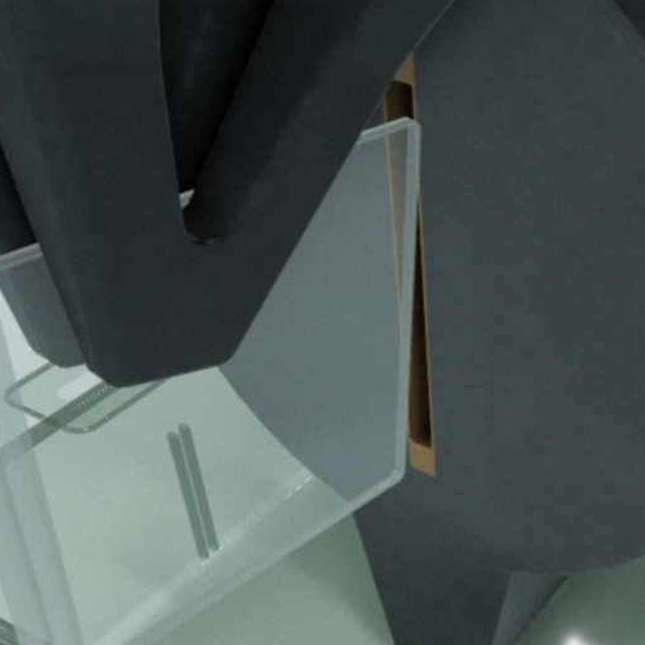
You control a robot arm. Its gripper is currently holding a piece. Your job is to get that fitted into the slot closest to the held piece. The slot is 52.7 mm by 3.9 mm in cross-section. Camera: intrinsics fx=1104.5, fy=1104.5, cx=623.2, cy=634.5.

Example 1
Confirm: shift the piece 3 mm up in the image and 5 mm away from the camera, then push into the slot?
No. Swing the piece's tail end 8° down in the image and 3° towards the camera, pivoting on its leading end. Twist it 4° counterclockwise, as seen from its tail end. Then make that move, and slide it straight in.
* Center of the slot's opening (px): [411, 287]
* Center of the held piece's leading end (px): [407, 319]
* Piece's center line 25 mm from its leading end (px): [253, 398]
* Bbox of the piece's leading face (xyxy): [396, 113, 422, 478]
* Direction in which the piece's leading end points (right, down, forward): [0.56, -0.53, 0.64]
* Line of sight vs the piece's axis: 50°
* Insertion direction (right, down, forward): [0.45, -0.64, 0.63]
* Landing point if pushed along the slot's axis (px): [447, 288]
